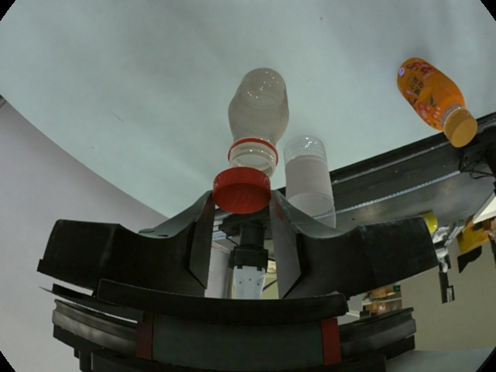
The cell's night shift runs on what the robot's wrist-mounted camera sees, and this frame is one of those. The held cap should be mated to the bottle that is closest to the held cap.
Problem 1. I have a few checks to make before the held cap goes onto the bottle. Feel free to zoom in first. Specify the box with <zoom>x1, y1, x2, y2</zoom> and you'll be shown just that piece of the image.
<zoom>190, 110, 310, 230</zoom>
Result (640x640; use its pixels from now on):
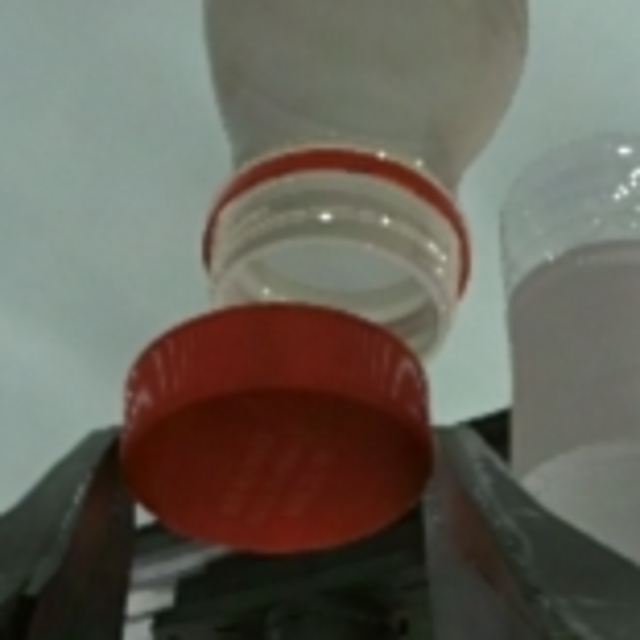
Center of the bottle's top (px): (329, 321)
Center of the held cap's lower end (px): (276, 403)
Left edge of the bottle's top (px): (208, 306)
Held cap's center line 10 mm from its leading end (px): (277, 467)
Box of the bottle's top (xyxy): [210, 236, 449, 394]
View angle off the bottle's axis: 50°
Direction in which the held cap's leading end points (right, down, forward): [-0.03, -0.81, 0.59]
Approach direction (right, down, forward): [0.10, -0.81, 0.58]
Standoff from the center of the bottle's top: 17.5 mm
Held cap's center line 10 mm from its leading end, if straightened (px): (267, 467)
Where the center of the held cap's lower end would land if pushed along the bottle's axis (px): (290, 302)
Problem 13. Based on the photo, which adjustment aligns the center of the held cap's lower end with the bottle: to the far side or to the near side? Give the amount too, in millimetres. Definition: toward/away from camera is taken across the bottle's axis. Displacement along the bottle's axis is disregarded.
3.1 mm to the far side
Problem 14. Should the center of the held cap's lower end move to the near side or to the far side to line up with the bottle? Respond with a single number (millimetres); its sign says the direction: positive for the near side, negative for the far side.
-3.1
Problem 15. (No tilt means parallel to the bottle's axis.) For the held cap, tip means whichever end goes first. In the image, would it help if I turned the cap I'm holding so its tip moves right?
Yes
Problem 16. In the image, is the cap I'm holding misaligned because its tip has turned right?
No
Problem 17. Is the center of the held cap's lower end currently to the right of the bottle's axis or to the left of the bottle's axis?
Left
